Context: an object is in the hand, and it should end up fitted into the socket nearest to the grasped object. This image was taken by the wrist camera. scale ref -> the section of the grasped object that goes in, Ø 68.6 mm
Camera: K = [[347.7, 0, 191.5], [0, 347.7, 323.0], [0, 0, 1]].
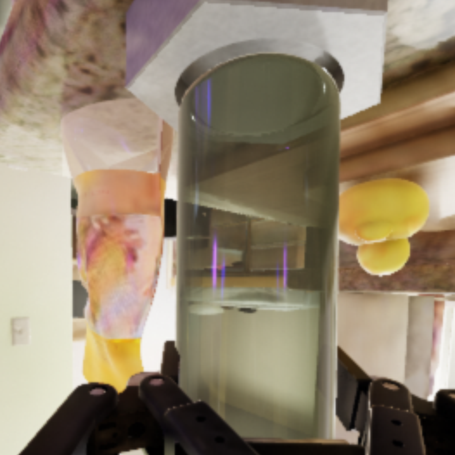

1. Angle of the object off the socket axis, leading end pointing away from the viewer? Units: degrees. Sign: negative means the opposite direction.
5
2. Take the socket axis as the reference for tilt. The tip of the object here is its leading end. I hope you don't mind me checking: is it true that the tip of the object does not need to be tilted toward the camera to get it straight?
No
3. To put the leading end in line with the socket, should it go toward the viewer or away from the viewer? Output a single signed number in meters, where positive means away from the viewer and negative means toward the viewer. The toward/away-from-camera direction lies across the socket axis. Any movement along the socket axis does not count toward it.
0.000
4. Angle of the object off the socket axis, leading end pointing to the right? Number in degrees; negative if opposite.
-1
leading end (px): [256, 102]
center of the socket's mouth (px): [255, 96]
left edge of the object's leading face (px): [187, 108]
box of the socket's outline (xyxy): [174, 38, 344, 132]
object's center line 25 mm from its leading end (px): [255, 160]
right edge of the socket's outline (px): [341, 90]
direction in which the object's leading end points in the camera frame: [0.01, -1.00, -0.01]
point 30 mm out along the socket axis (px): [253, 167]
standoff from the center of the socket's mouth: 0.003 m
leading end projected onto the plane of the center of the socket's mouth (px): [256, 96]
